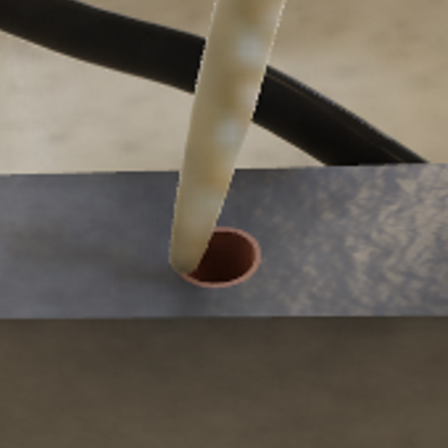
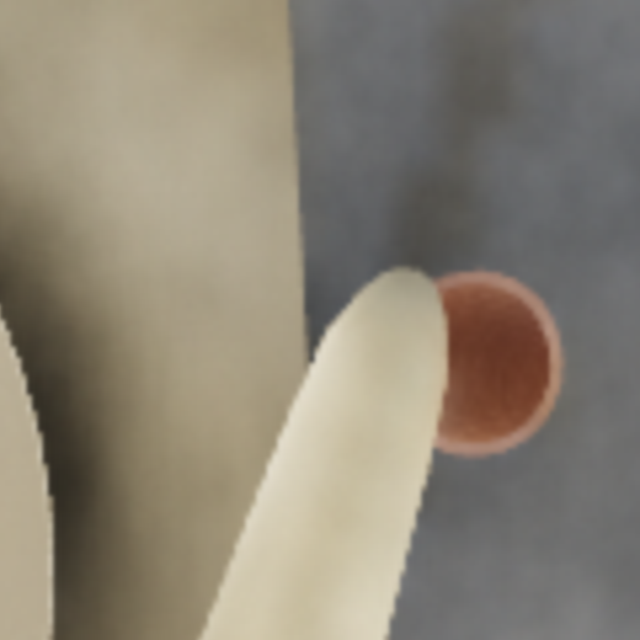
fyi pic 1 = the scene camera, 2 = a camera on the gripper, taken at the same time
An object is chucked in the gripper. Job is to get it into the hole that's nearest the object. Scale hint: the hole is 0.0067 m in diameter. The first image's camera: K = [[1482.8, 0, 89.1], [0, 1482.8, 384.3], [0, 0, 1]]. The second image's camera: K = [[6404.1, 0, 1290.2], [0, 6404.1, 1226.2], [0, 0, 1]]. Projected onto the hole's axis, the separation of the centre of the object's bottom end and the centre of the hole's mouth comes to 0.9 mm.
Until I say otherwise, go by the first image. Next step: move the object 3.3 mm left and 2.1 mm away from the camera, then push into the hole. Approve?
No. That move goes the wrong way. Tilt the object's back end 18° left and 12° toward the camera, pivoting on its leading end. Move the object 3.3 mm right and 2.1 mm away from the camera. Then guide it straight in.
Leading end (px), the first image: (182, 269)
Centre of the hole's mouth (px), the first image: (217, 256)
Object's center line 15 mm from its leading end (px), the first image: (219, 119)
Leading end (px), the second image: (407, 295)
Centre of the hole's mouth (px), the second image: (474, 363)
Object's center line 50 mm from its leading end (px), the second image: (317, 556)
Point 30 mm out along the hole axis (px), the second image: (219, 308)
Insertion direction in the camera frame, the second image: [0.20, -0.06, 0.98]
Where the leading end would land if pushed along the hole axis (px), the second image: (414, 297)
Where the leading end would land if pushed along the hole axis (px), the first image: (183, 277)
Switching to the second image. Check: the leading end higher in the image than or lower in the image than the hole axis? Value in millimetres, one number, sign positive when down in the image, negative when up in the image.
-2.2
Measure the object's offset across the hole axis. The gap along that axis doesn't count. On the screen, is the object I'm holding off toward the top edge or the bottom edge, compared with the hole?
top
